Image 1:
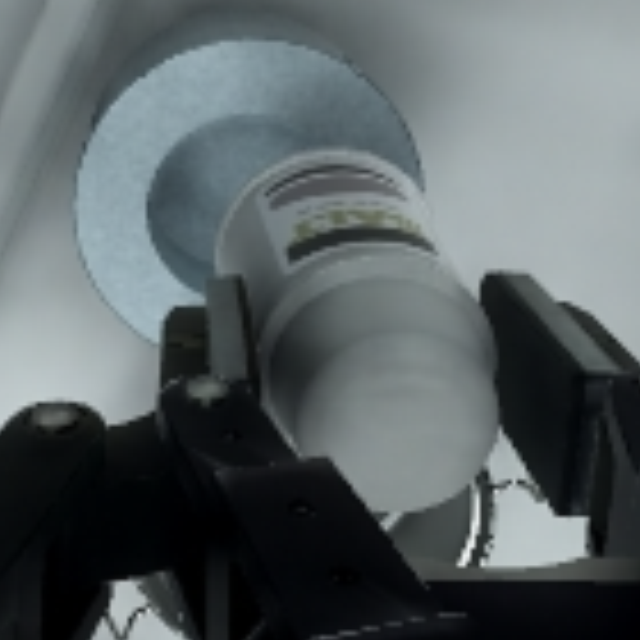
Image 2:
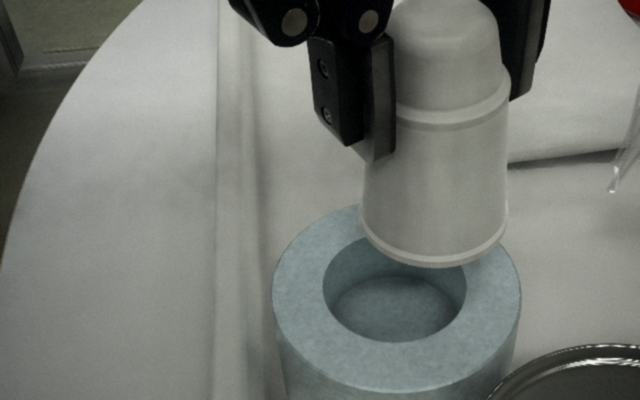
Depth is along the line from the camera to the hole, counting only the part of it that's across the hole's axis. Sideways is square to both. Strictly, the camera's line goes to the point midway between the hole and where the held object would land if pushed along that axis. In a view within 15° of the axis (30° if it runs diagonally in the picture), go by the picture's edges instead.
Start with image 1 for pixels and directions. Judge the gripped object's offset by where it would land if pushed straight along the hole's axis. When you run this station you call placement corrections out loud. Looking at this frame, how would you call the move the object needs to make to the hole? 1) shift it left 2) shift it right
1

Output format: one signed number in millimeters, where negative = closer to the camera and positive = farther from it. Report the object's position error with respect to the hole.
5.2
